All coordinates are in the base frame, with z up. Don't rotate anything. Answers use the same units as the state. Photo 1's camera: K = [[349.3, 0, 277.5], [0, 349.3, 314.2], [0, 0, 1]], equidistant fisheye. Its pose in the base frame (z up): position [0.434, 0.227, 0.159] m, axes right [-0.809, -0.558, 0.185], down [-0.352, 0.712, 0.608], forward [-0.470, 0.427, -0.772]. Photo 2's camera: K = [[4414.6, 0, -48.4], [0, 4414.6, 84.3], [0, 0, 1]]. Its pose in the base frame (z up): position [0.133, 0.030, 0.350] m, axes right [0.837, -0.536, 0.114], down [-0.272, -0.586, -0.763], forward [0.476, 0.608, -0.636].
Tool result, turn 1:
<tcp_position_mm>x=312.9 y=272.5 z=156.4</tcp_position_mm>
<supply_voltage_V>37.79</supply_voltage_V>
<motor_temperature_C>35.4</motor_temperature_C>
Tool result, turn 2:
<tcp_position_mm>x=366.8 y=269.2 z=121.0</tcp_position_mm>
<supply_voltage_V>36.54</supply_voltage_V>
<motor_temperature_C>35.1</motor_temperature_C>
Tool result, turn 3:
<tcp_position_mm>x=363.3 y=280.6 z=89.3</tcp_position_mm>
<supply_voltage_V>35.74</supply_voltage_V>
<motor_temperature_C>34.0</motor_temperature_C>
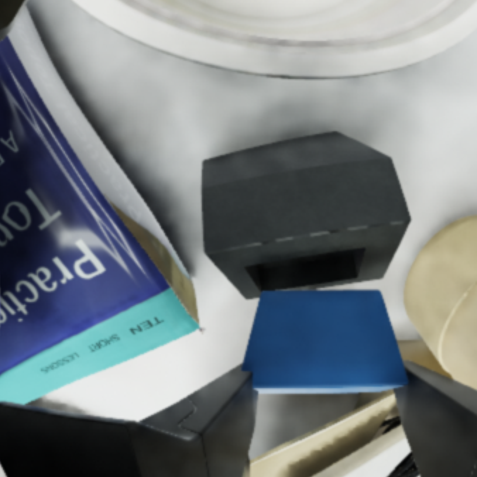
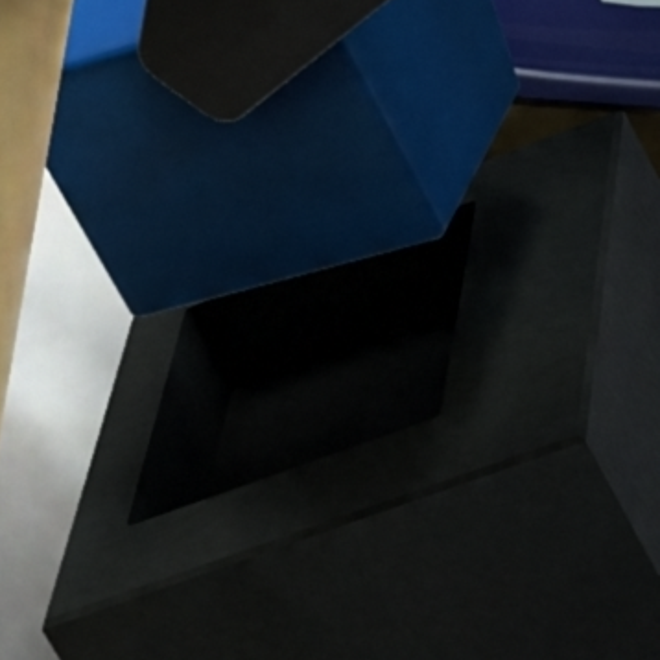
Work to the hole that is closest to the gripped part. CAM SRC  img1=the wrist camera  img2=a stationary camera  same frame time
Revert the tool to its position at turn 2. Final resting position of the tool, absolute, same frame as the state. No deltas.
x=366.8 y=269.2 z=121.0
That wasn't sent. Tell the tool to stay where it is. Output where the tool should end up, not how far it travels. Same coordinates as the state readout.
x=363.3 y=280.6 z=89.3
